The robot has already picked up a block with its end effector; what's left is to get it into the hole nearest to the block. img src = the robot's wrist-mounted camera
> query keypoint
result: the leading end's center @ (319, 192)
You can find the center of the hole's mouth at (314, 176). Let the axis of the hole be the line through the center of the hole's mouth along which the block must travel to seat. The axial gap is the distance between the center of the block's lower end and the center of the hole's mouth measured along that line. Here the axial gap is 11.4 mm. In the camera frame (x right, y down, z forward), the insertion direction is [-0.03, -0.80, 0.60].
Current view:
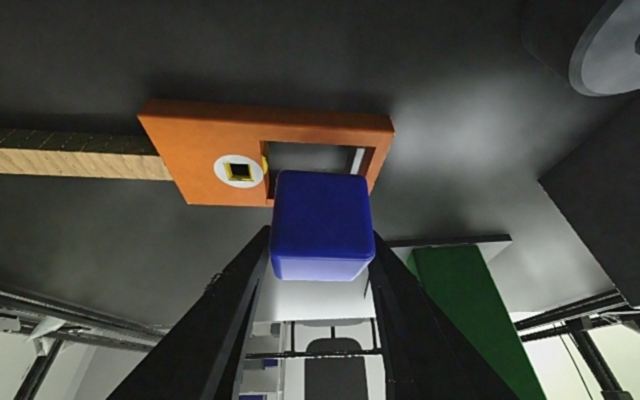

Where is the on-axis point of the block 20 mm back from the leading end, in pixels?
(319, 227)

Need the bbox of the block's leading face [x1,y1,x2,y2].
[279, 166, 366, 211]

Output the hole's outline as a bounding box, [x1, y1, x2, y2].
[258, 140, 375, 202]

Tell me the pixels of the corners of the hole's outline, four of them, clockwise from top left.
(258, 140), (375, 147), (355, 202), (266, 198)

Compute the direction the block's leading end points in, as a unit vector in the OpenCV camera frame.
[0.00, -0.85, 0.52]

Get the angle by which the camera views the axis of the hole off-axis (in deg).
48

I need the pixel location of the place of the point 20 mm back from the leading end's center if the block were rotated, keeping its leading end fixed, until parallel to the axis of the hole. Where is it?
(320, 225)

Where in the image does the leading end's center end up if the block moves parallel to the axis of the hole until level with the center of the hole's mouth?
(318, 175)

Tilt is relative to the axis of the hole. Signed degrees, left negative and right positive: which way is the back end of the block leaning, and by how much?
-2°

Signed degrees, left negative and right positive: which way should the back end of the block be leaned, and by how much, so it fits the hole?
+2°

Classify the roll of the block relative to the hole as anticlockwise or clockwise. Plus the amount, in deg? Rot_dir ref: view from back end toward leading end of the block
0°

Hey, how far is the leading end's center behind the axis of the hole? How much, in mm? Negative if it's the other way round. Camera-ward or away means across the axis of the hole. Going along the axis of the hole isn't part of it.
0

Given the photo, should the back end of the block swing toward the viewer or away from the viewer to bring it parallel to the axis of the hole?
Toward

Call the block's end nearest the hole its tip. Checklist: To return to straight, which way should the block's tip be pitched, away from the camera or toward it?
The tip should be pitched 5° away from the camera.

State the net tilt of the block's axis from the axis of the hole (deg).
6
